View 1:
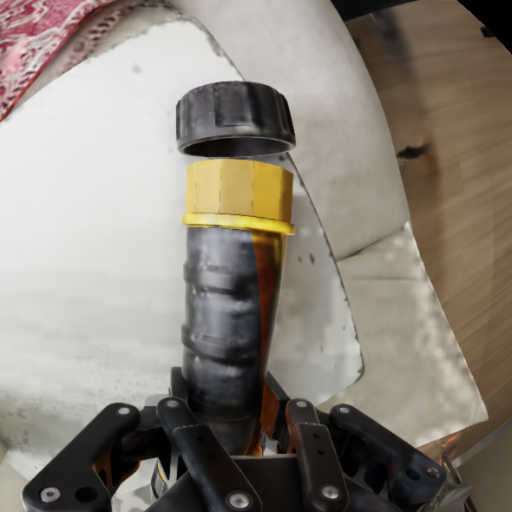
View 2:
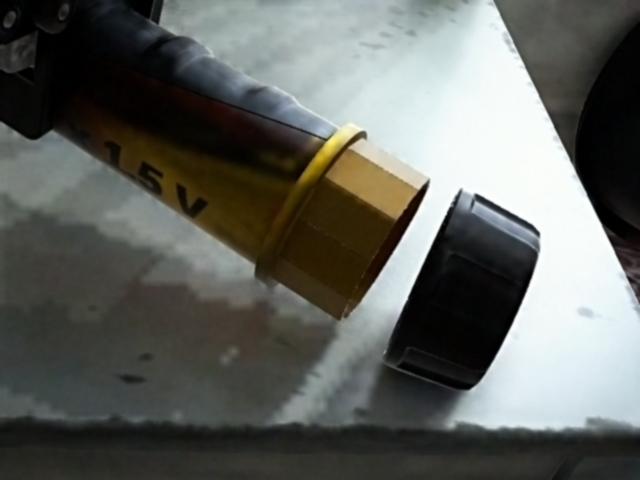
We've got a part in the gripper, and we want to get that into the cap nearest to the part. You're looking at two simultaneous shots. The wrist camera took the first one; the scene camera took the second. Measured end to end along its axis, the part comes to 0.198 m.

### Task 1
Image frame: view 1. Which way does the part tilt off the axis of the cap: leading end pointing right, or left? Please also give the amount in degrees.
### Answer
Right, 6 degrees

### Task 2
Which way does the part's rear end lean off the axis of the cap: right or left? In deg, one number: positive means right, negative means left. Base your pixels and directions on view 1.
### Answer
-6

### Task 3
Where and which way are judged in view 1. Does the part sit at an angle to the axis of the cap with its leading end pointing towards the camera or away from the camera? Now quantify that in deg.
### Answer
Away, 5 degrees

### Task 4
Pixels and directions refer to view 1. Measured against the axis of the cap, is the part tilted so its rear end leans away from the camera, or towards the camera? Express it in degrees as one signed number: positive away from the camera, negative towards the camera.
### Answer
-5

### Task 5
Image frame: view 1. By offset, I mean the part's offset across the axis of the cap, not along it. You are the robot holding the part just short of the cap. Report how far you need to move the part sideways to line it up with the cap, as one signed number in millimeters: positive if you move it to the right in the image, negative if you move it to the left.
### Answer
-1 mm

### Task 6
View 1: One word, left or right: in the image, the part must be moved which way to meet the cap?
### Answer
left

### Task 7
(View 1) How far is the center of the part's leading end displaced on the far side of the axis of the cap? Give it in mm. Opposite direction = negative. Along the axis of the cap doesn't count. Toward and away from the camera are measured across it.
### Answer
-2
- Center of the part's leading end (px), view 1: (240, 171)
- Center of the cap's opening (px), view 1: (236, 148)
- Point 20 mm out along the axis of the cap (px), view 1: (240, 191)
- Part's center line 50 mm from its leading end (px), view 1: (233, 281)
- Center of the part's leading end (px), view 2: (386, 252)
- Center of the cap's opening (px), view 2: (420, 273)
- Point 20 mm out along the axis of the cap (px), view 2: (353, 243)
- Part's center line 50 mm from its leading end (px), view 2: (233, 158)
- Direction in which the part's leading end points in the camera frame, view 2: [0.84, 0.52, -0.15]
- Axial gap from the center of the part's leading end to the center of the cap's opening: 11 mm
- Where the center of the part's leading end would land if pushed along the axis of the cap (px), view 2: (422, 268)
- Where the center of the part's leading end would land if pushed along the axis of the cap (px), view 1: (238, 147)

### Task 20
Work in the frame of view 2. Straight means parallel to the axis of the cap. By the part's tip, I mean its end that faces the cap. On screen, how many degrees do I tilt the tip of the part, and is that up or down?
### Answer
7°, up

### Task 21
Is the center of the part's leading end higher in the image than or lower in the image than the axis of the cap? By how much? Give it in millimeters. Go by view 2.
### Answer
Higher, 2 mm

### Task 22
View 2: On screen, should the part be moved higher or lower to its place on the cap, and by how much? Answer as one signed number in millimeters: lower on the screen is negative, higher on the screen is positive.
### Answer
-2 mm
